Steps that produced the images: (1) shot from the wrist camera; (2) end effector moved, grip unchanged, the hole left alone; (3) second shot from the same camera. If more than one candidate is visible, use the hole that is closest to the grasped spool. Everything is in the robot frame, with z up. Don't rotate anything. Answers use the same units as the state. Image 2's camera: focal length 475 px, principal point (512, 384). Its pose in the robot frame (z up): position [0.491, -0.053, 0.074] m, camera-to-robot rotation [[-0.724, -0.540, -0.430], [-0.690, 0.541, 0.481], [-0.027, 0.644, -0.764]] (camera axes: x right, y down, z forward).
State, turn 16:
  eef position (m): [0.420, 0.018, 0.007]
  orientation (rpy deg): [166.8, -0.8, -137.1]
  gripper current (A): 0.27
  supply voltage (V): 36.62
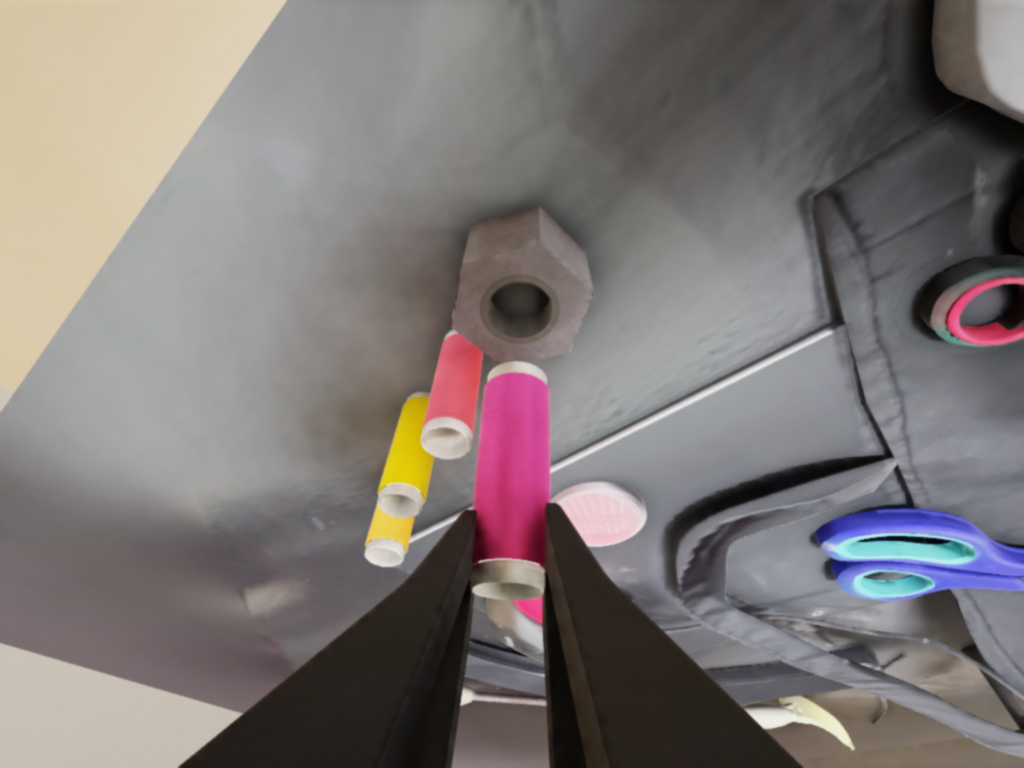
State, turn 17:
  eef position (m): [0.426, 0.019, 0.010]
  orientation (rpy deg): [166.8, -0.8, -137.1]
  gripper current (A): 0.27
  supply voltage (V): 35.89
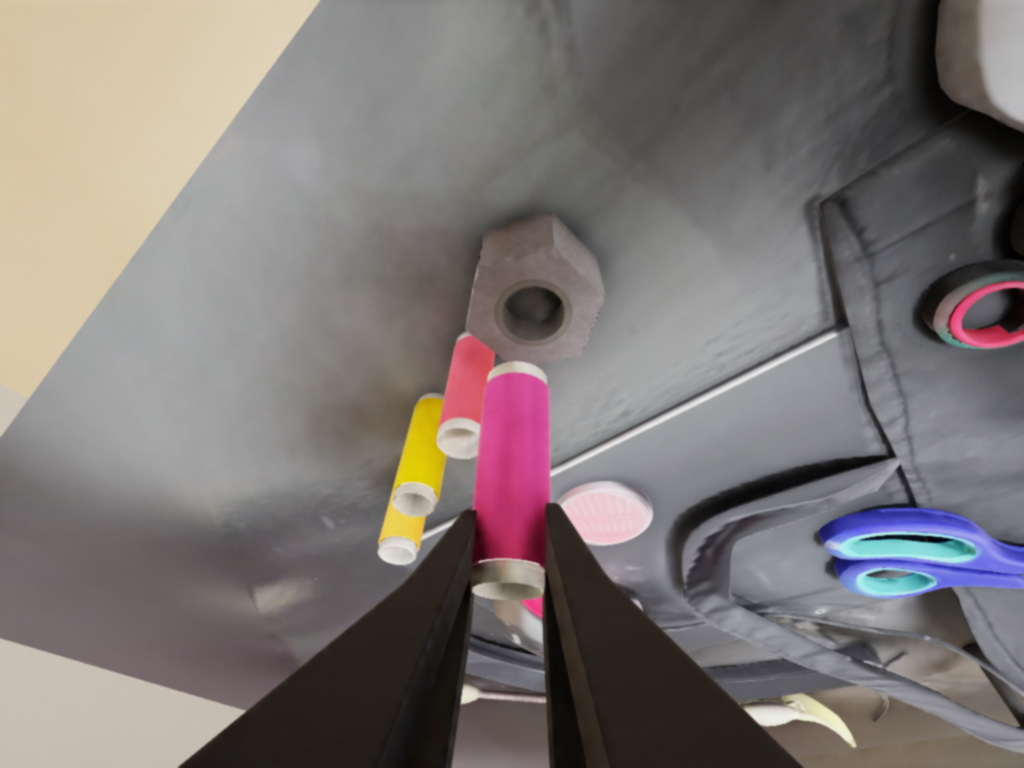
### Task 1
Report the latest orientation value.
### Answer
[166.8, -0.8, -137.1]
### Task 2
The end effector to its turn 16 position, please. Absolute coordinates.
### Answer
[0.420, 0.018, 0.007]
